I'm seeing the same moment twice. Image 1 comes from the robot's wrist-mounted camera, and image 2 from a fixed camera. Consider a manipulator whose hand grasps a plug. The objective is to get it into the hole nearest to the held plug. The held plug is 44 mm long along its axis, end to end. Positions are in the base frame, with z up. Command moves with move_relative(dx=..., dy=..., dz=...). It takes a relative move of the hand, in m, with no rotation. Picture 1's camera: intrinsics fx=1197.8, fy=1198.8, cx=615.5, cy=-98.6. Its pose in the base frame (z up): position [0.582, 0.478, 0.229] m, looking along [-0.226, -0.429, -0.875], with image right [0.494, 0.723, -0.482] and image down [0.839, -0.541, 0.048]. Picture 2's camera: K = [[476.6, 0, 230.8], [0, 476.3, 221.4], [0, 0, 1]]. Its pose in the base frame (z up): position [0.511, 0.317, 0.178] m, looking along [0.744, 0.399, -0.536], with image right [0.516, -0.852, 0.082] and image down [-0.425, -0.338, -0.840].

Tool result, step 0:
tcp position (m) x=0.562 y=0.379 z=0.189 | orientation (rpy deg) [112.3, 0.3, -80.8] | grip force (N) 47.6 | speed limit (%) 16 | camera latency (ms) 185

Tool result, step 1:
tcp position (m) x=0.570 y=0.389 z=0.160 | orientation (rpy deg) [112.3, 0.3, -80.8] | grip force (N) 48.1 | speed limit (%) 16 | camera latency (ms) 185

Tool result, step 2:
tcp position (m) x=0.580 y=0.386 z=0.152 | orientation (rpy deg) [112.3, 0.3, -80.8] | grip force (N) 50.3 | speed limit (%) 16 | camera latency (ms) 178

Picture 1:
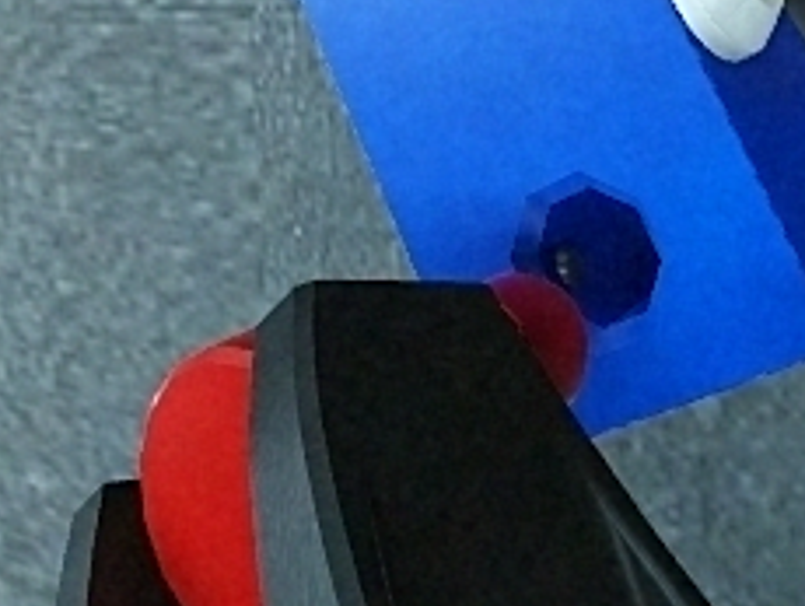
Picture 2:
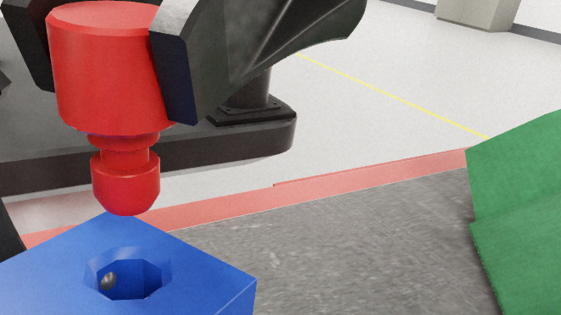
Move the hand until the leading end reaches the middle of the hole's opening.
move_relative(dx=-0.004, dy=-0.003, dz=-0.018)
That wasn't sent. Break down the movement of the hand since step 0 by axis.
x=0.018 y=0.007 z=-0.037
